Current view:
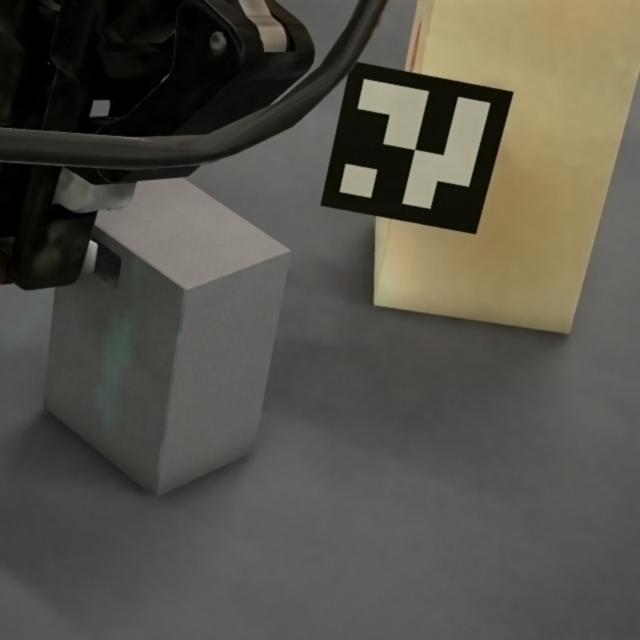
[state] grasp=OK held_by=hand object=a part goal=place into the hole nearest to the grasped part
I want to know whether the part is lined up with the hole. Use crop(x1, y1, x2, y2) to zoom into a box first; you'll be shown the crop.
crop(0, 130, 200, 330)
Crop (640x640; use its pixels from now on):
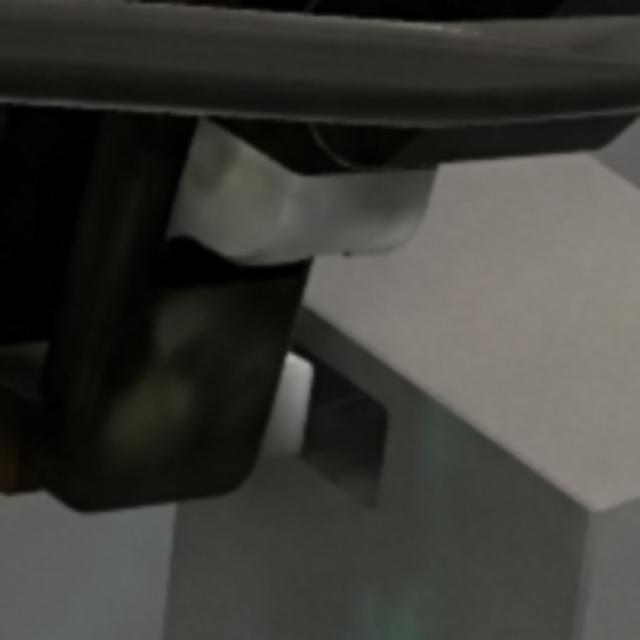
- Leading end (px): (257, 388)
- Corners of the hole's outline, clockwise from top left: (278, 328), (389, 409), (376, 515), (266, 433)
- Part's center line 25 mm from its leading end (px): (33, 416)
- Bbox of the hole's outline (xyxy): [266, 328, 389, 515]
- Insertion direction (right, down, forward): [0.69, -0.29, 0.66]
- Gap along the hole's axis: 4.7 mm
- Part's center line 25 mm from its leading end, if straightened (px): (26, 467)
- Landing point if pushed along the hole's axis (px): (299, 374)
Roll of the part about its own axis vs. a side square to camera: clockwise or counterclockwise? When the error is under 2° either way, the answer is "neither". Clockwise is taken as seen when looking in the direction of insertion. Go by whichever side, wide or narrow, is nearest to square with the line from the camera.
Clockwise
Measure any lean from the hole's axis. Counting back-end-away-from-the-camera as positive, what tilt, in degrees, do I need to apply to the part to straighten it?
7 degrees
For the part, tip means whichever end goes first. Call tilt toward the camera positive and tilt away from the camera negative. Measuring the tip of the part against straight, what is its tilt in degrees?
-7°
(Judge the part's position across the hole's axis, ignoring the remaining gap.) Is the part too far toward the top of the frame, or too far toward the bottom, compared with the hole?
Too far toward the top
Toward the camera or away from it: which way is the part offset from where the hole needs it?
Away
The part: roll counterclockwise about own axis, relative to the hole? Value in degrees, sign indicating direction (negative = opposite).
10
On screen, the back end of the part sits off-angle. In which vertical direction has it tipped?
Up
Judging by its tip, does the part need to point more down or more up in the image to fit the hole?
up
